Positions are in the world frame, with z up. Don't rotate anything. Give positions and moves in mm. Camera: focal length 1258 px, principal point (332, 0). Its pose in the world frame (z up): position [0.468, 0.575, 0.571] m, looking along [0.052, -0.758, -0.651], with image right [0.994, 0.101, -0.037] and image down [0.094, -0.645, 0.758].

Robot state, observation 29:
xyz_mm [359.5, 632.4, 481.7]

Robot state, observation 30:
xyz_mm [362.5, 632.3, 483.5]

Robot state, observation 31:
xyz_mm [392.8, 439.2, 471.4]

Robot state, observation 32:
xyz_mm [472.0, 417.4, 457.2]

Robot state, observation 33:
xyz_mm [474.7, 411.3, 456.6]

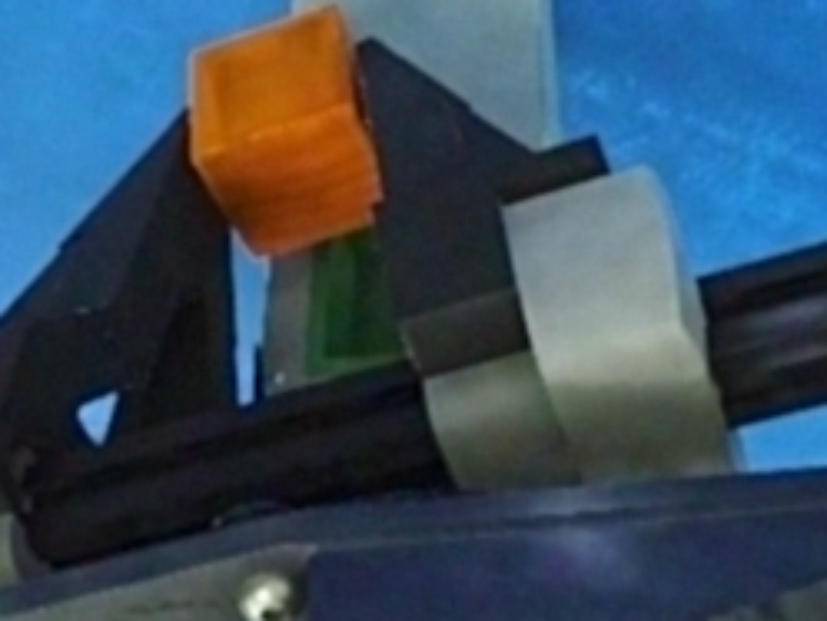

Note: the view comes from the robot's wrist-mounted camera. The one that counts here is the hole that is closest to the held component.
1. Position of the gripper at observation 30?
[362.5, 632.3, 483.5]
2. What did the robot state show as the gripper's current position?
[474.7, 411.3, 456.6]
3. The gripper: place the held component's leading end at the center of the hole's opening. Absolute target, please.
[489.5, 405.7, 469.3]
